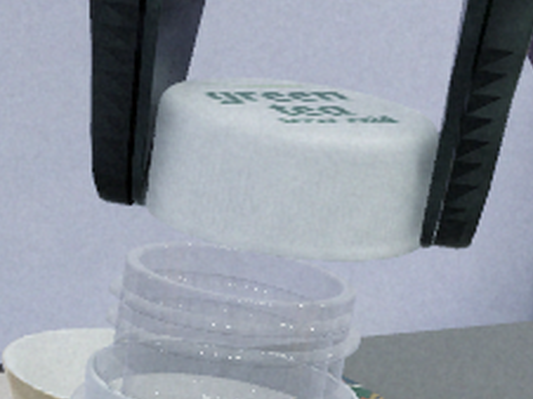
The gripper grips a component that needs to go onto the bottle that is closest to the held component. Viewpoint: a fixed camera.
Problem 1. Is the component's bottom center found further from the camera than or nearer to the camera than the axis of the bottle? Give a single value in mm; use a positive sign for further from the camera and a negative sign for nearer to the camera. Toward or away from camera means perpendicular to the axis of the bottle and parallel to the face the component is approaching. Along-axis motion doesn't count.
+4.7

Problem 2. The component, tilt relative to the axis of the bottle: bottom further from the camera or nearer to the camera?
Further

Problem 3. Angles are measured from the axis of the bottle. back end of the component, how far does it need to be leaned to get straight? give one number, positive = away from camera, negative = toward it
+4°

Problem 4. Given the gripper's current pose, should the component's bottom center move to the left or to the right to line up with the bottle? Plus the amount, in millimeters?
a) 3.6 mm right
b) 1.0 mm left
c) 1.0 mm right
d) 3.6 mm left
d

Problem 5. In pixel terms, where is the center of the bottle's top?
(241, 270)

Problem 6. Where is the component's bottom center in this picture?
(284, 218)

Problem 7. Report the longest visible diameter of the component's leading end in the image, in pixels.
283 px

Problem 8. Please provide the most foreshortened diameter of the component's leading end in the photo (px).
72 px

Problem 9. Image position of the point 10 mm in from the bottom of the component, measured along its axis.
(297, 128)

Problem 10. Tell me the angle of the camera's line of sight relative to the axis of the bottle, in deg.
77°

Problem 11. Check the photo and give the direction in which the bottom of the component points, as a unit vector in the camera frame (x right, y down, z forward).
[-0.11, 0.93, 0.34]

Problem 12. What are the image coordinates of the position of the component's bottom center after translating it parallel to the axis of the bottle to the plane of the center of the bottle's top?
(276, 266)

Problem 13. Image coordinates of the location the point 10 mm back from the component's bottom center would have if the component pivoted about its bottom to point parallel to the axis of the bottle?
(299, 127)

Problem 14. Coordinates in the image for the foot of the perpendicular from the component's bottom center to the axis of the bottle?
(249, 222)
